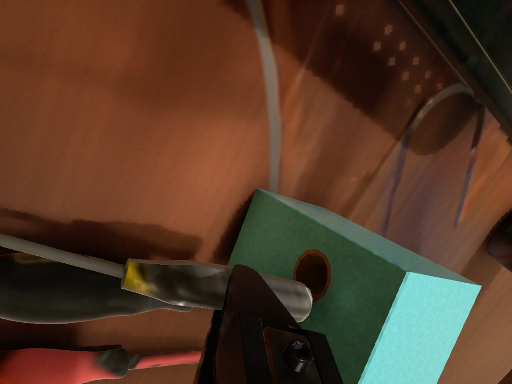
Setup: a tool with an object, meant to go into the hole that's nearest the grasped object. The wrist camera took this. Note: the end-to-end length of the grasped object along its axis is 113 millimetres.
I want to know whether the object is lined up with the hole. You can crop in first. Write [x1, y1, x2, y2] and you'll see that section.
[140, 124, 400, 384]
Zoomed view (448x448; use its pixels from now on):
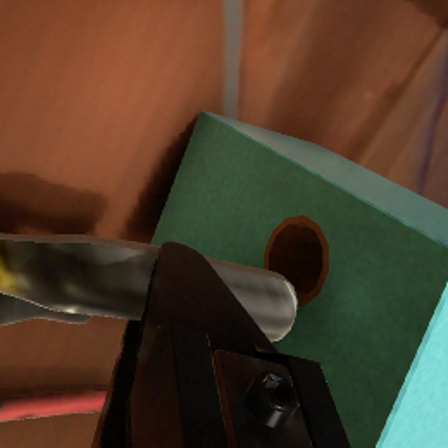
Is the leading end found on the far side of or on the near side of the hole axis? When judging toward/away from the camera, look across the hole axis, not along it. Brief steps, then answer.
Leading end at (284, 310), hole at (294, 260)
Gap along the axis ≈ 8.3 mm
Pushed straight in, it lands at (315, 312)
Its miss has a component of 24.6 px to the near side
Scale that way ≈ 3.81 px/mm
Offset = 24.6 / 3.81 = 6.5 mm
Final answer: Near side
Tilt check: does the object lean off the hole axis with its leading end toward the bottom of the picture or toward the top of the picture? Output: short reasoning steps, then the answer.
Leading end at (284, 310)
50 mm back along its center line: (12, 255)
If it were straight, that would be at (27, 288)
The difference has a component of 29.3 px toward the top of the picture
At about 7.1 px/mm, that's 29.3 / 7.1 = 4.1 mm
Its tail end leans asin(4.1 / 50) = 5° that way, so its leading end points toward the bottom of the picture
Final answer: Down
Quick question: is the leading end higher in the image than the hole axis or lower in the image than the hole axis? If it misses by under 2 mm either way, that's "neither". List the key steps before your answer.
Leading end at (284, 310), hole at (294, 260)
Gap along the axis ≈ 8.3 mm
Pushed straight in, it lands at (315, 312)
Its miss has a component of 49.3 px toward the bottom of the picture
Scale that way ≈ 5.29 px/mm
Offset = 49.3 / 5.29 = 9.3 mm
Final answer: Lower
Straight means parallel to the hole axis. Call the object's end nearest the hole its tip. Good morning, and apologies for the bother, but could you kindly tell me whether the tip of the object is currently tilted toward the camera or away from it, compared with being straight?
Toward
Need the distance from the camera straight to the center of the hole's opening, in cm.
13.8 cm
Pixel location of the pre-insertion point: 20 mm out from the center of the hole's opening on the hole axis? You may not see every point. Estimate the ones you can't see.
(217, 249)
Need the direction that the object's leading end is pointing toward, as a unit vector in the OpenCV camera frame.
[0.88, 0.28, 0.38]
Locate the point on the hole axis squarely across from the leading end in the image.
(264, 256)
